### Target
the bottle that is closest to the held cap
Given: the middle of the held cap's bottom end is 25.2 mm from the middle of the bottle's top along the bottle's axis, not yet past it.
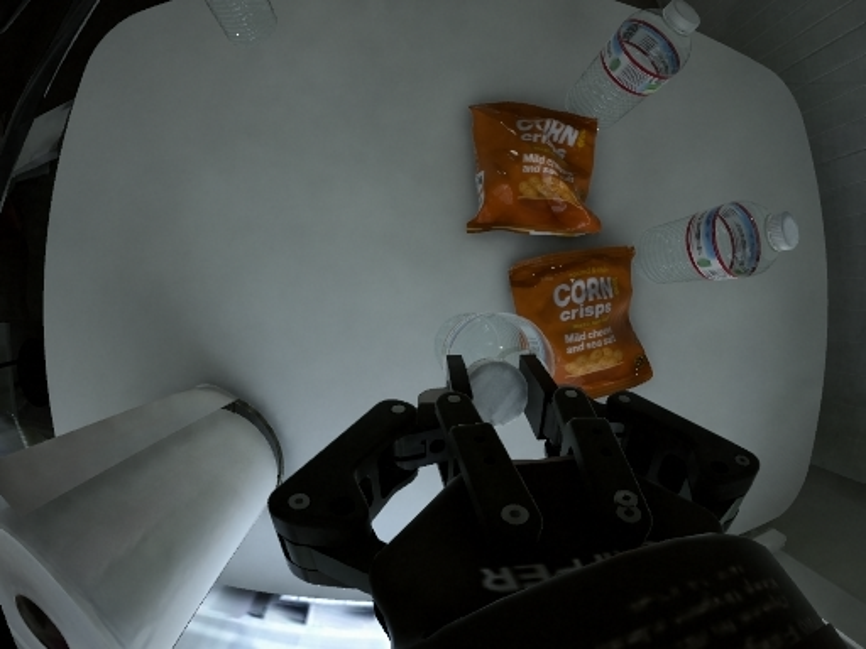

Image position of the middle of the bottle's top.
(518, 375)

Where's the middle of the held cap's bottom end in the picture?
(490, 388)

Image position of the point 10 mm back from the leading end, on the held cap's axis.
(494, 393)

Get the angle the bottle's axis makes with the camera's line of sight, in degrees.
19 degrees

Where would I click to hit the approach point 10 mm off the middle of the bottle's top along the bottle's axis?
(524, 378)

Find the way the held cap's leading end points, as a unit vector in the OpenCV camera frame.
[-0.03, -0.02, 1.00]

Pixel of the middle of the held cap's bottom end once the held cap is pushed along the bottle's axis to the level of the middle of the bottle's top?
(479, 379)

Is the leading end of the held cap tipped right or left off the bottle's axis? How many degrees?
Right, 2 degrees

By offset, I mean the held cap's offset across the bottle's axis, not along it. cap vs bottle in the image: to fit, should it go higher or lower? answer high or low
high

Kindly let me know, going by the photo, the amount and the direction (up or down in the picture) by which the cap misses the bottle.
Down, 1 mm
